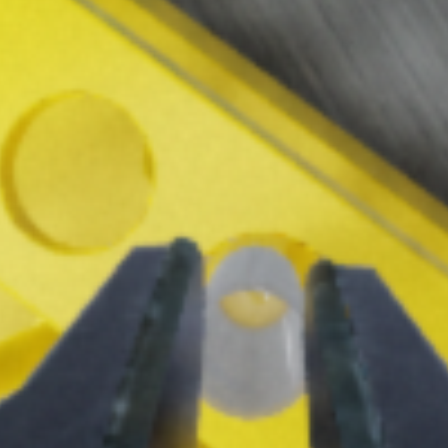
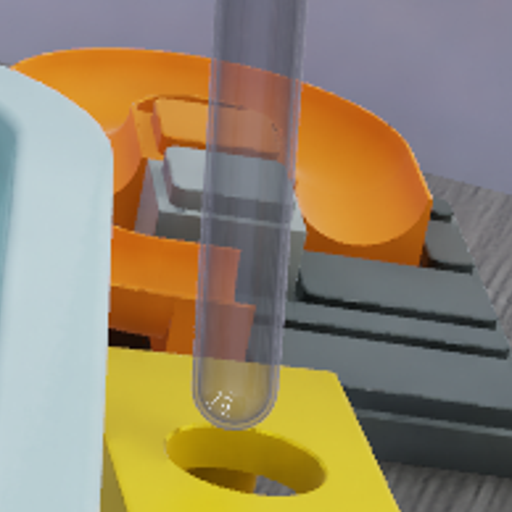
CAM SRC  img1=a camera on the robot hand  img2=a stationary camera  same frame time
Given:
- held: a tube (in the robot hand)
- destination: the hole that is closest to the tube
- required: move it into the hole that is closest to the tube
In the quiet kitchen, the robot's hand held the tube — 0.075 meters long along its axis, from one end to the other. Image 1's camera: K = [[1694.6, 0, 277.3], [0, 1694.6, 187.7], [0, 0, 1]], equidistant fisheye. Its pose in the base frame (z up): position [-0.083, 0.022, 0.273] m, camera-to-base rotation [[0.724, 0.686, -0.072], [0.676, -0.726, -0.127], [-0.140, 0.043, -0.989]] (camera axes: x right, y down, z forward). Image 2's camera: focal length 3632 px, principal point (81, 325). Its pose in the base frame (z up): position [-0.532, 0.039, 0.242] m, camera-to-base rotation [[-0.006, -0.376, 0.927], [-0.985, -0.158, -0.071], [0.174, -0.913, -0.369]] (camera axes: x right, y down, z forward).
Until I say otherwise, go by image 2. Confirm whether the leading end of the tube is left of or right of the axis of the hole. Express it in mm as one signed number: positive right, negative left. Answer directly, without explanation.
-2.6
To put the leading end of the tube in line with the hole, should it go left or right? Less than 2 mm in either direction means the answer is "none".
Right
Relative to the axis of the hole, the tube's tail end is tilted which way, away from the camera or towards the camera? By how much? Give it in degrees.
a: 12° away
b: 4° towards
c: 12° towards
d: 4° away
d
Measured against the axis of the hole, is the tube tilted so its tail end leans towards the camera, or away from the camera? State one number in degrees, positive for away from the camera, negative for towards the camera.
+4
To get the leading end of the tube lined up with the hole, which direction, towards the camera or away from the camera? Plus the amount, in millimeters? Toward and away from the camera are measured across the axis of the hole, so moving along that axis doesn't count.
3.4 mm away
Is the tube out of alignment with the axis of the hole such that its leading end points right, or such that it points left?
Right
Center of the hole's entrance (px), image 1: (262, 314)
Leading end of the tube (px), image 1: (255, 287)
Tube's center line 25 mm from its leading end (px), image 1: (254, 303)
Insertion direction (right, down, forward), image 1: [0.14, -0.04, 0.99]
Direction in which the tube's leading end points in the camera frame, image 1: [-0.01, -0.02, 1.00]
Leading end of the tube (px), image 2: (232, 428)
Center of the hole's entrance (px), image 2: (245, 458)
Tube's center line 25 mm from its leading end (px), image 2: (244, 247)
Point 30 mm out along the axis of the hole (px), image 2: (289, 253)
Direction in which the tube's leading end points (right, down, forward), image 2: [-0.05, 0.95, 0.29]
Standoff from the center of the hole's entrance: 5.4 mm
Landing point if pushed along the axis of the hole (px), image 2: (224, 464)
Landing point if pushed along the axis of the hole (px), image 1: (261, 283)
